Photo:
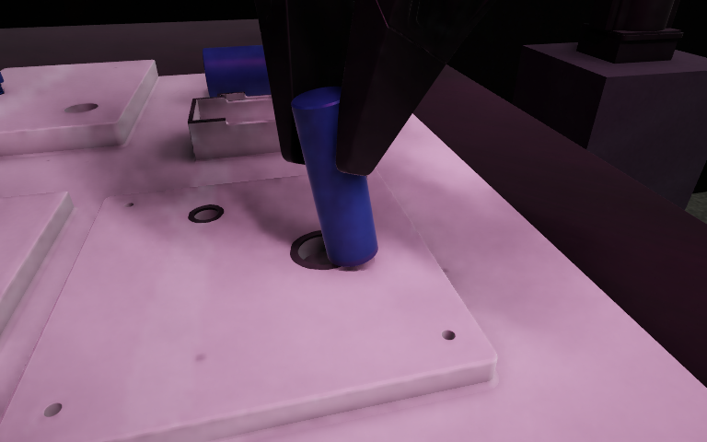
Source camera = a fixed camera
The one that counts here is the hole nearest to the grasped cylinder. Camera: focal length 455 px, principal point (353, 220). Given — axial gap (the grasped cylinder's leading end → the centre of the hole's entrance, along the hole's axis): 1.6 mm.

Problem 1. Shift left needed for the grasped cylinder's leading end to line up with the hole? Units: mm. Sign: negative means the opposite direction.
9.0
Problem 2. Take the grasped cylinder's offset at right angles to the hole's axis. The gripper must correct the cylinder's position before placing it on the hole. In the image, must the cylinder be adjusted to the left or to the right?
To the left
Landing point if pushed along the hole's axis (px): (353, 256)
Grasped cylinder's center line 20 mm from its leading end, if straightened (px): (352, 195)
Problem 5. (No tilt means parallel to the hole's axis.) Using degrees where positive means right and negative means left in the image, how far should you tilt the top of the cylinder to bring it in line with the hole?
9°
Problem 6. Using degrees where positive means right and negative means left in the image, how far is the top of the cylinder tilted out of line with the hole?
-9°
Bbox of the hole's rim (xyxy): [297, 234, 351, 264]
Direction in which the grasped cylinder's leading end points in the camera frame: [0.16, 0.83, 0.53]
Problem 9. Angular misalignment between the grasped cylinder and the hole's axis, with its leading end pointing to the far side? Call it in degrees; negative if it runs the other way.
0
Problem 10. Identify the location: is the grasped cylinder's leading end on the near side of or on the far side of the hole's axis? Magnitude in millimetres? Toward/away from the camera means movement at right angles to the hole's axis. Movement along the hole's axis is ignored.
4.6 mm to the near side
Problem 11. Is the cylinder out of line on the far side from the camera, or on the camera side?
On the camera side, 4.6 mm.
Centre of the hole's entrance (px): (324, 248)
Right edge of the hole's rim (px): (351, 247)
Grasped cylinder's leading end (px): (352, 251)
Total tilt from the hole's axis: 9°
